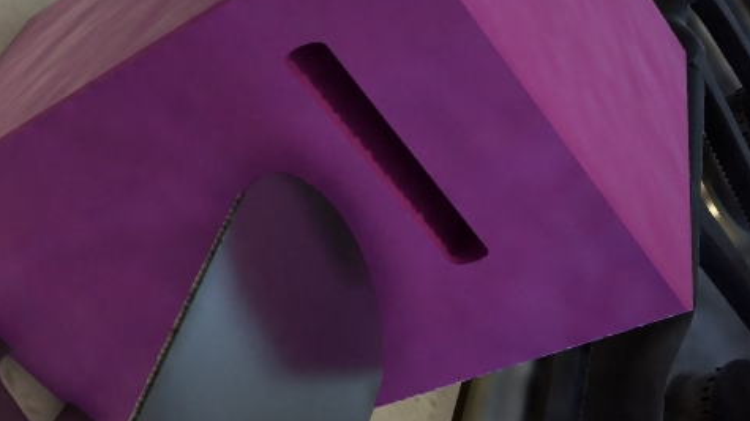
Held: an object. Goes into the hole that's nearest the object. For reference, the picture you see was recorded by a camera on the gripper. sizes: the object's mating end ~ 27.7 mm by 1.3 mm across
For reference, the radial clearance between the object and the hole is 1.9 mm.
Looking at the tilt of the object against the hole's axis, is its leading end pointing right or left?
Right
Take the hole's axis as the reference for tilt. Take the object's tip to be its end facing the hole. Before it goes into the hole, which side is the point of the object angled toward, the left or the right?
It's angled toward the right.
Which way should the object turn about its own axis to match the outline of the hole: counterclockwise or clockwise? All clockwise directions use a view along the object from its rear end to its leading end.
Counterclockwise
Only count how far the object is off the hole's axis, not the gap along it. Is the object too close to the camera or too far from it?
Too far
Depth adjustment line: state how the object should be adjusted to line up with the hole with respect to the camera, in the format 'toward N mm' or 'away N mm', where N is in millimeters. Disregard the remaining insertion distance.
toward 6.0 mm
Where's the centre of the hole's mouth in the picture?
[390, 160]
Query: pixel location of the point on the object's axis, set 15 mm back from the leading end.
[301, 328]
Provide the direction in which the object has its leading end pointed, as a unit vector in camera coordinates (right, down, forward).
[0.28, -0.64, 0.72]
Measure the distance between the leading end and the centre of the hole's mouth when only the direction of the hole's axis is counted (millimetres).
4.8
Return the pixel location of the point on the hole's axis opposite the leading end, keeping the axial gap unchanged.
[381, 190]
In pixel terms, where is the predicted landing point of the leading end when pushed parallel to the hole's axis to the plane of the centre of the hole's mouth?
[351, 193]
